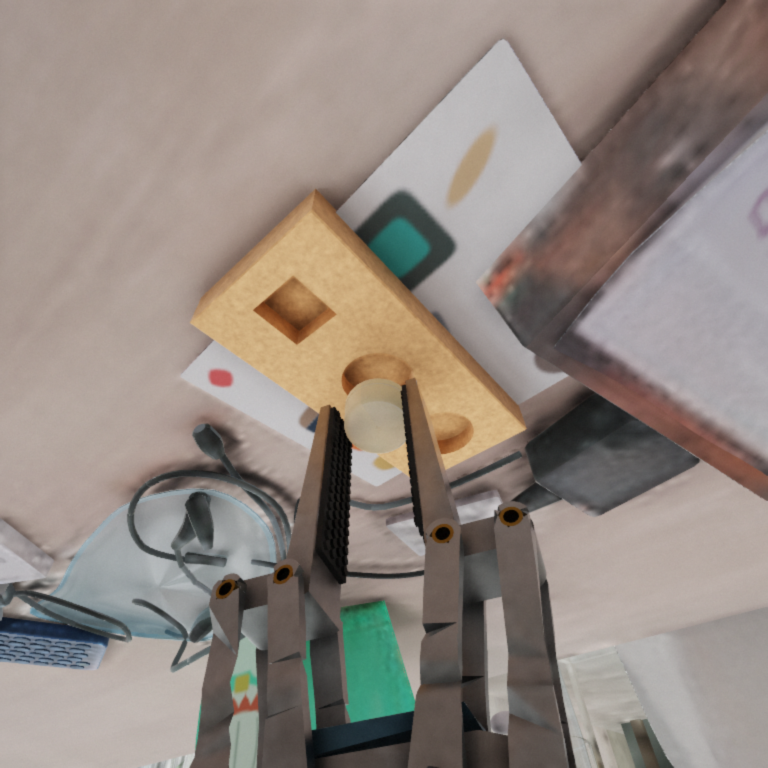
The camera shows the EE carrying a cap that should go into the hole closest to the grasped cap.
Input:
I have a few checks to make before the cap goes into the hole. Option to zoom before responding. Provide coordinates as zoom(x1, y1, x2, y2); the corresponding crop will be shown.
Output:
zoom(290, 340, 430, 480)
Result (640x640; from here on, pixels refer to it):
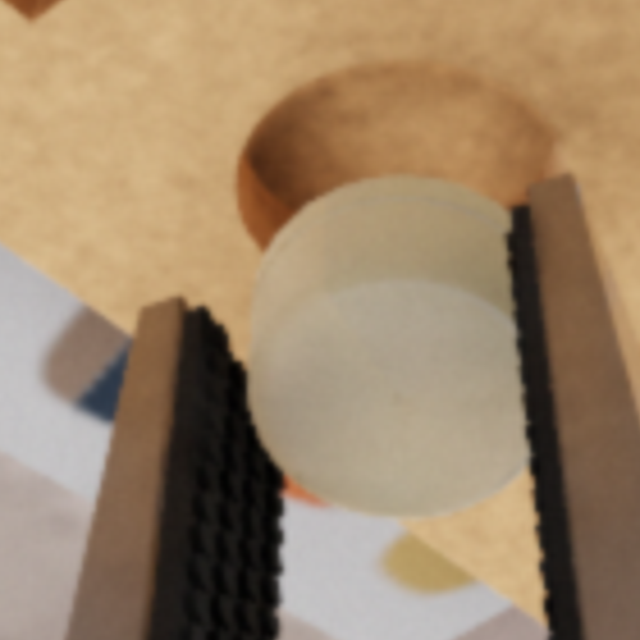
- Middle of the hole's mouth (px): (401, 188)
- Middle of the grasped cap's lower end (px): (404, 305)
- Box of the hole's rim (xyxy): [235, 60, 566, 303]
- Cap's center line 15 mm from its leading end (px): (402, 390)
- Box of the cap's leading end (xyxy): [252, 171, 555, 429]
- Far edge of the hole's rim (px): (406, 303)
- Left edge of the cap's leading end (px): (253, 308)
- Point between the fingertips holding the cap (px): (392, 341)
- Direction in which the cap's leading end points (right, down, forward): [0.00, -0.49, 0.87]
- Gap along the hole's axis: 16.9 mm
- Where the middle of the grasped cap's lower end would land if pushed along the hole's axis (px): (399, 189)
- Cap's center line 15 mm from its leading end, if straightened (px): (408, 419)
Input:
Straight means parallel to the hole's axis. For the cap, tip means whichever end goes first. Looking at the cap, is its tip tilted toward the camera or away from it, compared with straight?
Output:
away
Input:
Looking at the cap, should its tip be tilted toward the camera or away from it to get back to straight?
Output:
toward
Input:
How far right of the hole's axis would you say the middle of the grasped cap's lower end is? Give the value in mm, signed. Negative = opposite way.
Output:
-0.2
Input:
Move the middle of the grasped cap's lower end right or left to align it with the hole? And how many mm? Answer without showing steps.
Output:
Right, 0.2 mm
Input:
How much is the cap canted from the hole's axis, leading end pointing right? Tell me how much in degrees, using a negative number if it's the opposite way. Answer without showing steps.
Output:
1.8
